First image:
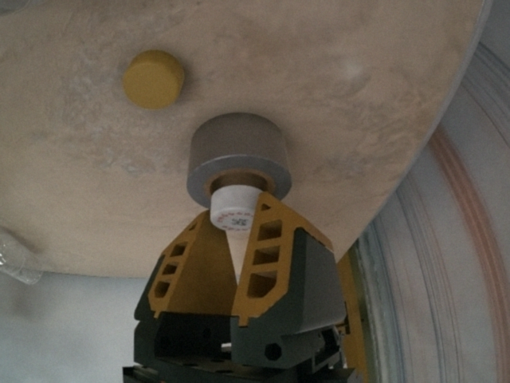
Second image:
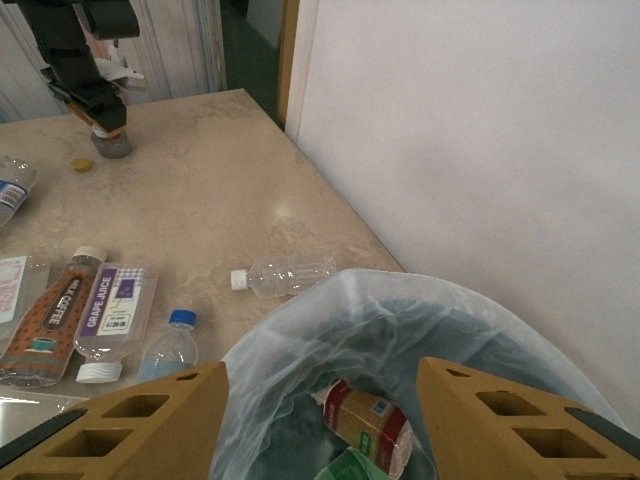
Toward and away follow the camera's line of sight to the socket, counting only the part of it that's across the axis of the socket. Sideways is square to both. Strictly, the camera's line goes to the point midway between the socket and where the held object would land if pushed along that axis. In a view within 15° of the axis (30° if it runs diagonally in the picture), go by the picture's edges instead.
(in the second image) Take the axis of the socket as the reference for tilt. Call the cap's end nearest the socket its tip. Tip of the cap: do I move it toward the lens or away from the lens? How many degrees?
Toward the lens, 4°
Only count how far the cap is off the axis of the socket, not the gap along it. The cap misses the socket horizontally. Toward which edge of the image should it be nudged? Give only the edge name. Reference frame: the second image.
right
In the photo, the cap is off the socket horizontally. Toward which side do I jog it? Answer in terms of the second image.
The right side
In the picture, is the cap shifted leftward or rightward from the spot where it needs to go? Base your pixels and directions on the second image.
It's shifted leftward.
